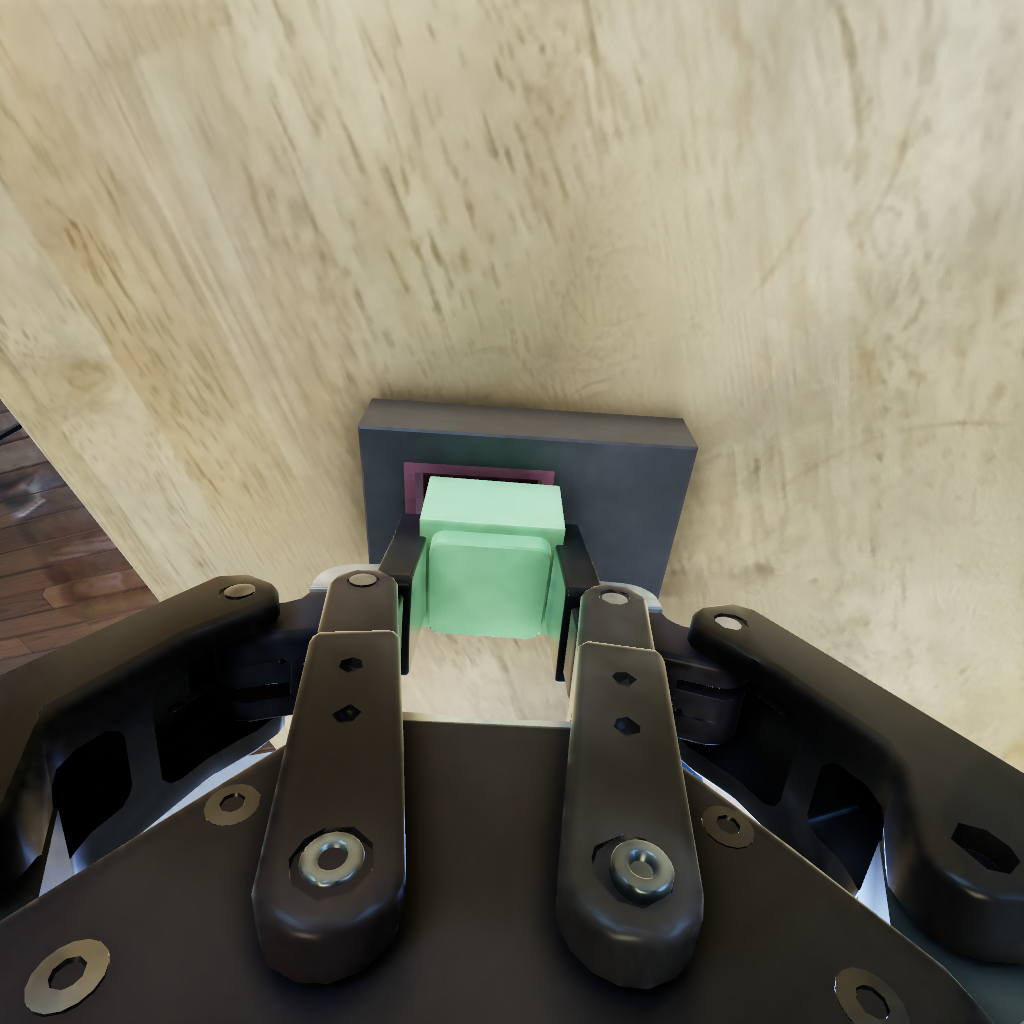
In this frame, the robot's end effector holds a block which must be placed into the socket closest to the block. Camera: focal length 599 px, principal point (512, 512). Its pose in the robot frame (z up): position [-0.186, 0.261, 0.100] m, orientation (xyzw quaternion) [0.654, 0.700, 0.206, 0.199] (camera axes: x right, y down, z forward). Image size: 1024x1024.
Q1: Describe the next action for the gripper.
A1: Move the block 3.8 mm left and 3.3 mm away from the camera. Then slide it straight in.

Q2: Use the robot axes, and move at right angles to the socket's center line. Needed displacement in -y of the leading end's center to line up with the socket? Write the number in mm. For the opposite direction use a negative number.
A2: 3.9

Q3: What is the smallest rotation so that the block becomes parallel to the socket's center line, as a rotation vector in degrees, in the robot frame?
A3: [0, 1, 0]

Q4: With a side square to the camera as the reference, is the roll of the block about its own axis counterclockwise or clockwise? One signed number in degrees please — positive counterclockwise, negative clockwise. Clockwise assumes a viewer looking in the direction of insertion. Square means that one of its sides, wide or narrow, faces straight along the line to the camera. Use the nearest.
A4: -1
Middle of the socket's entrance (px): (476, 528)
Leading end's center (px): (490, 533)
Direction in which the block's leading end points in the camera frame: [0.00, -0.54, 0.84]
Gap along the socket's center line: 6.5 mm
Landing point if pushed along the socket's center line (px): (491, 519)
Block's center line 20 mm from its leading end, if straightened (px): (487, 584)
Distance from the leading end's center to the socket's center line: 5.0 mm
